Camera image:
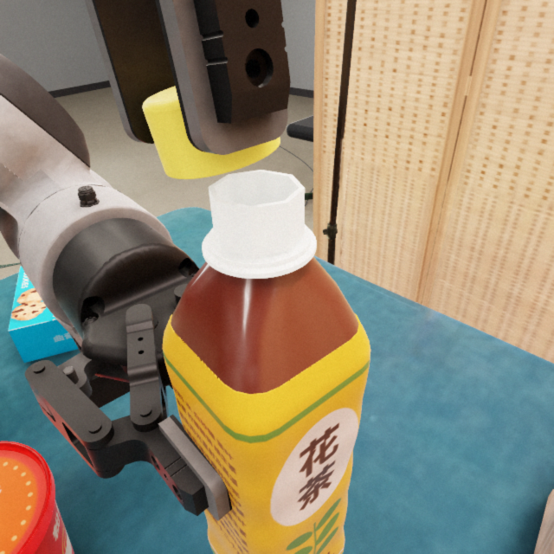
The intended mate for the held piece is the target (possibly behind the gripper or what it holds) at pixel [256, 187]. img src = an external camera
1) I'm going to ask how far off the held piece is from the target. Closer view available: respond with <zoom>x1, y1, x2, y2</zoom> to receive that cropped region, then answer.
<zoom>90, 40, 370, 320</zoom>
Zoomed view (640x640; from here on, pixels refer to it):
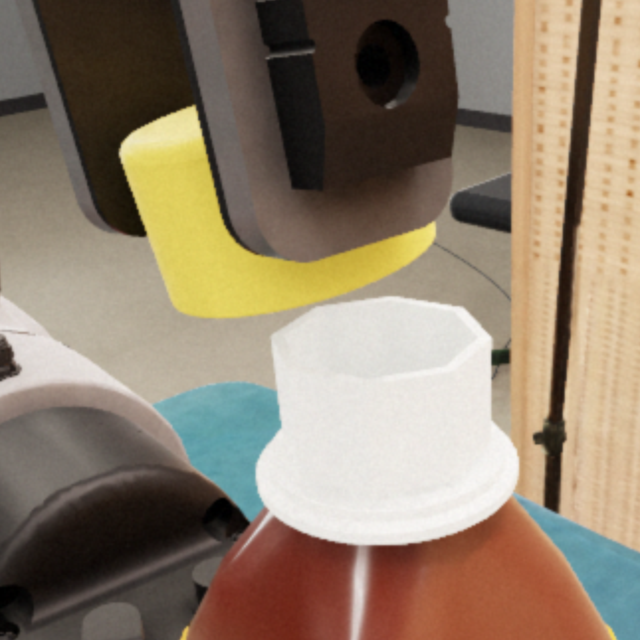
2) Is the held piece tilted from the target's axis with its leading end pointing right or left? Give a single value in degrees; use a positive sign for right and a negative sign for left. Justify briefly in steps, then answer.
Leading end at (303, 263)
10 mm back along its center line: (277, 174)
If it were straight, that would be at (294, 172)
The difference has a component of 17.6 px left
At about 9.28 px/mm, that's 17.6 / 9.28 = 1.9 mm
Its rear end leans asin(1.9 / 10) = 11° that way, so its leading end points right
Answer: 11
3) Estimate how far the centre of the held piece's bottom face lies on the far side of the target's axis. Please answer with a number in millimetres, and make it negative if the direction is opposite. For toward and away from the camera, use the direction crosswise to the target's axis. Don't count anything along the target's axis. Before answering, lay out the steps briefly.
Leading end at (303, 263), target at (380, 336)
Gap along the axis ≈ 7.9 mm
Pushed straight on, it lands at (310, 328)
Its miss has a component of 12.0 px to the far side
Scale that way ≈ 3.31 px/mm
Offset = 12.0 / 3.31 = 3.6 mm
Answer: 3.6
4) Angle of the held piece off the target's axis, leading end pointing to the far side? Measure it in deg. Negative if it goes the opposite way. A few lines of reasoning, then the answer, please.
Leading end at (303, 263)
10 mm back along its center line: (277, 174)
If it were straight, that would be at (294, 172)
The difference has a component of 1.1 px to the far side
At about 2.36 px/mm, that's 1.1 / 2.36 = 0.5 mm
Its rear end leans asin(0.5 / 10) = 3° that way, so its leading end points to the near side
Answer: -3
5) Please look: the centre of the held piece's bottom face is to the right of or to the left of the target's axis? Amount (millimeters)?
Left, 8.1 mm
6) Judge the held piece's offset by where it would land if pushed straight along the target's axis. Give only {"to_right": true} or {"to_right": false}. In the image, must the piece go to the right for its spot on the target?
{"to_right": true}
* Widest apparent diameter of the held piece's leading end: 274 px
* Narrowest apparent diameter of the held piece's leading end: 74 px
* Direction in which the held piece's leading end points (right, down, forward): [0.22, 0.82, 0.53]
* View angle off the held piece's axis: 75°
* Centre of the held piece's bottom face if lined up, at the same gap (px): (376, 269)
